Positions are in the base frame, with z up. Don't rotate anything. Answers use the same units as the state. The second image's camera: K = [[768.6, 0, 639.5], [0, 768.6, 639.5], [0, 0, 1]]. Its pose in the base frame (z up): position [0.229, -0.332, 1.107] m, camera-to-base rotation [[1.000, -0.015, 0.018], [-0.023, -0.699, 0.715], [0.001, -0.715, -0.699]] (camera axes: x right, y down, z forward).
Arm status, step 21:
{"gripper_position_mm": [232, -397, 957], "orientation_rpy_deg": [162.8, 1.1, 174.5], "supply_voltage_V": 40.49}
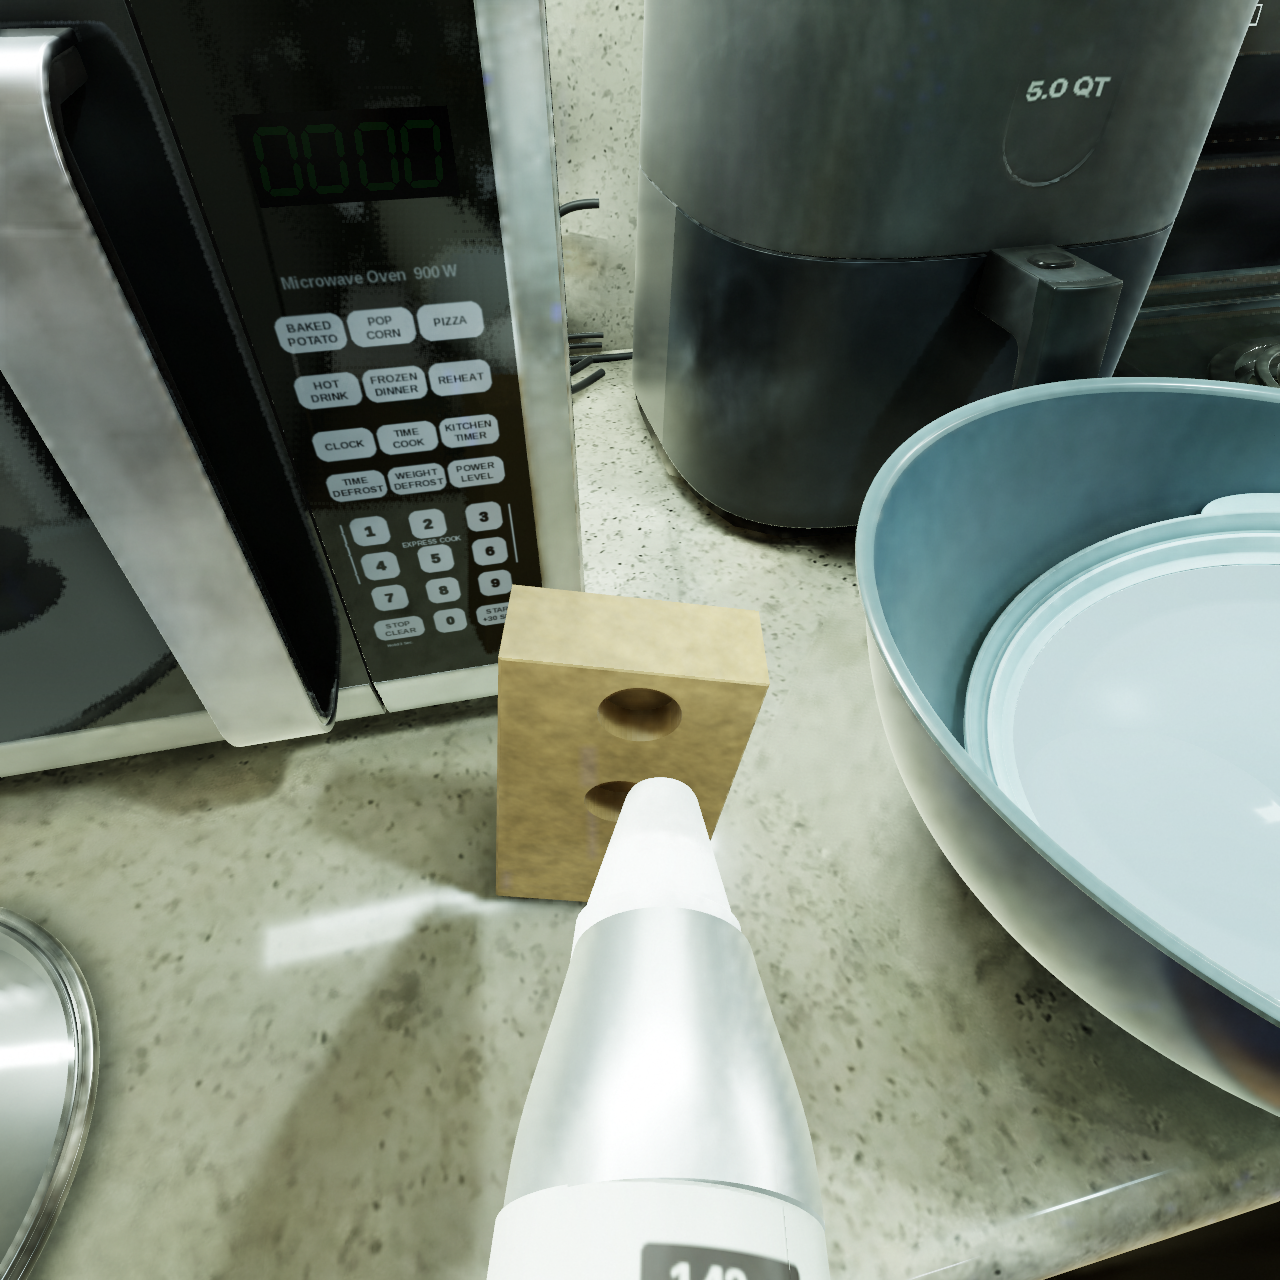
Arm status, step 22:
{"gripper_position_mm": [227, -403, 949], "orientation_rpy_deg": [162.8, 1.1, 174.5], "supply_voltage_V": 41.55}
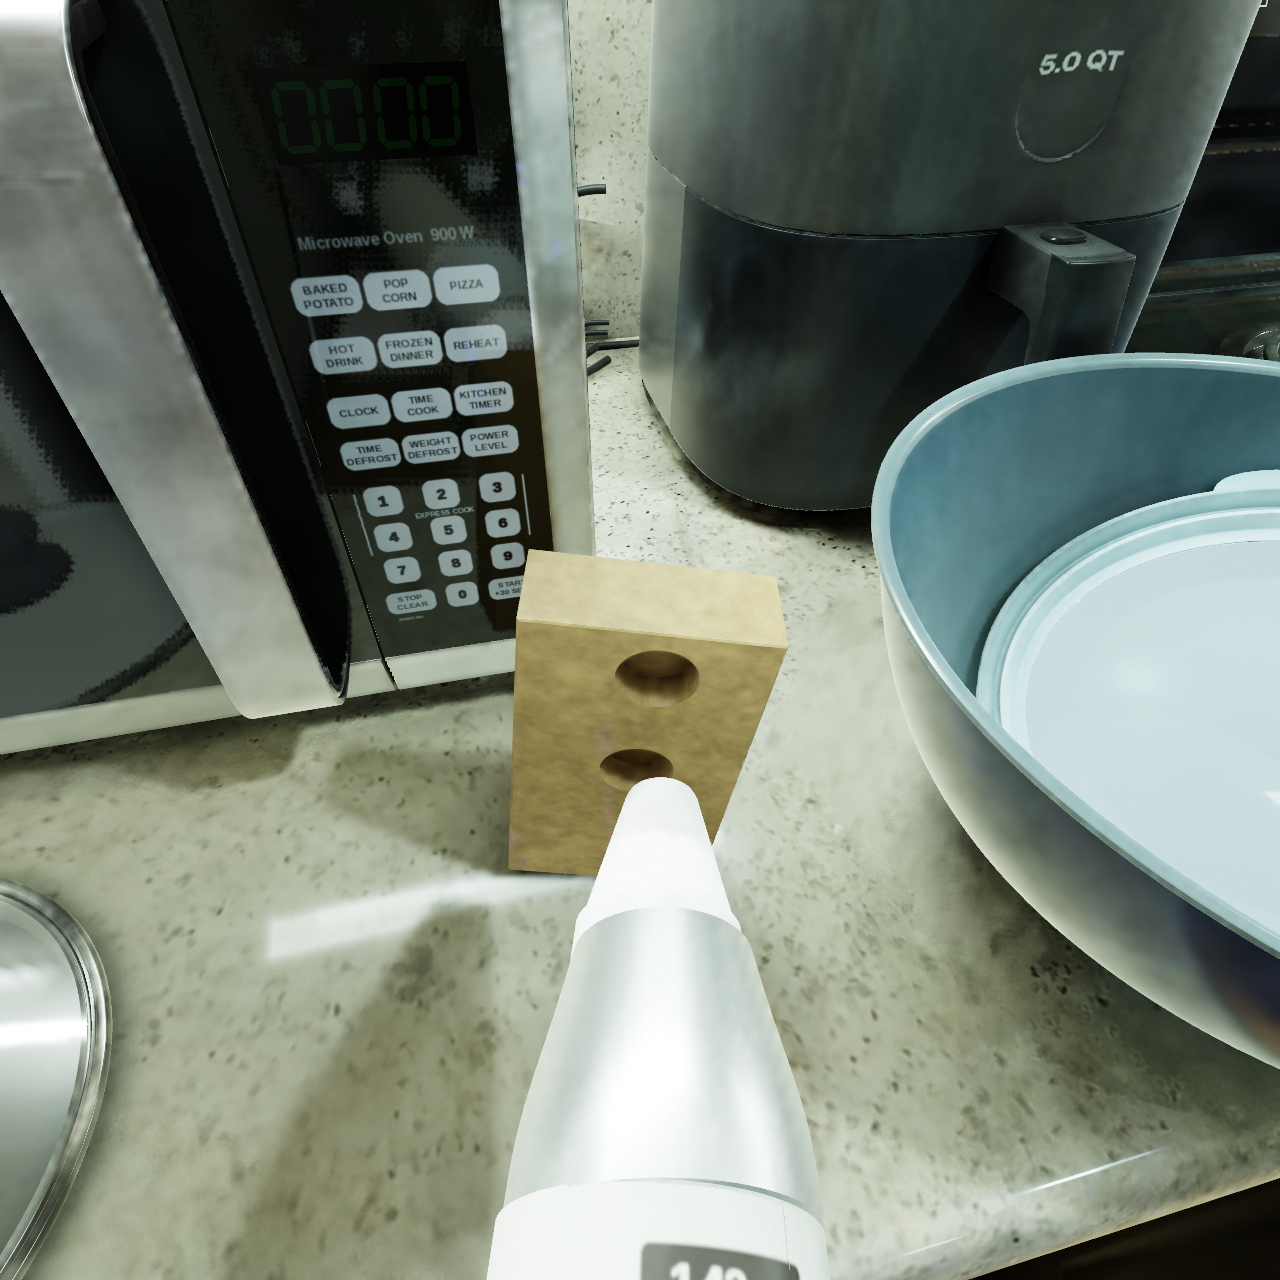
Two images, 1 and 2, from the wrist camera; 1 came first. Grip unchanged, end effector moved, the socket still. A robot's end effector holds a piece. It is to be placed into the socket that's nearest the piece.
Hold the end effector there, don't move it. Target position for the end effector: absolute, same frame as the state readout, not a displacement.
[227, -403, 949]

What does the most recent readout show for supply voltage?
41.55 V
